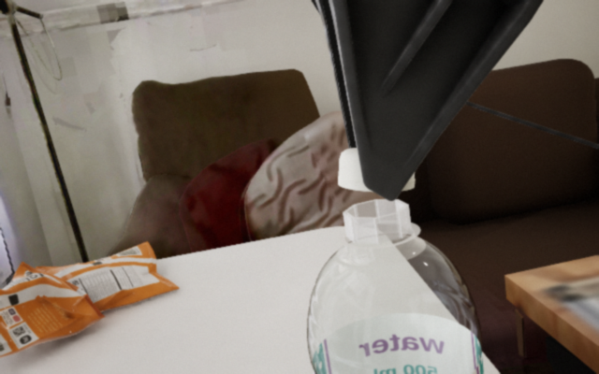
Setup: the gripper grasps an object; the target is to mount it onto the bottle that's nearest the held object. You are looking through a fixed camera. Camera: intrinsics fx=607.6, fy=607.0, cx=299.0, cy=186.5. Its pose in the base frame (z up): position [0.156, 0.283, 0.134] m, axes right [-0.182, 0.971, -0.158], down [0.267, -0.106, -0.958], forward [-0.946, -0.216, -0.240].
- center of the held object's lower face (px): (375, 184)
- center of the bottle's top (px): (375, 208)
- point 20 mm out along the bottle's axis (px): (367, 154)
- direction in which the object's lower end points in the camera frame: [-0.01, 0.98, 0.18]
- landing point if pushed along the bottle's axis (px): (377, 197)
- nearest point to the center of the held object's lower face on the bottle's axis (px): (373, 194)
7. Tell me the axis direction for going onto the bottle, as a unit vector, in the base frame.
[0.00, 0.00, -1.00]
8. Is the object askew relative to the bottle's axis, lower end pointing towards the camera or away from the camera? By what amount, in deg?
4° towards
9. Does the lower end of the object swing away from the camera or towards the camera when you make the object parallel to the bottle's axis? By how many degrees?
4° away
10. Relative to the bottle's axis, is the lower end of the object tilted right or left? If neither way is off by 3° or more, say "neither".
left
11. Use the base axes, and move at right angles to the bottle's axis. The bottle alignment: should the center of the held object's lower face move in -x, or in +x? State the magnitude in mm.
13.3 mm +x
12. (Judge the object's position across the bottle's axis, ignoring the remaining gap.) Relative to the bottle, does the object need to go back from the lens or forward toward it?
Forward toward the lens, 13.2 mm.
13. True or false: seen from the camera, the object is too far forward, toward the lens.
False
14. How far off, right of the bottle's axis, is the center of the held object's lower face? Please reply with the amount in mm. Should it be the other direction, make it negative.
1.4
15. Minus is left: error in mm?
1.4 mm
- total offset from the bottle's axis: 13.3 mm
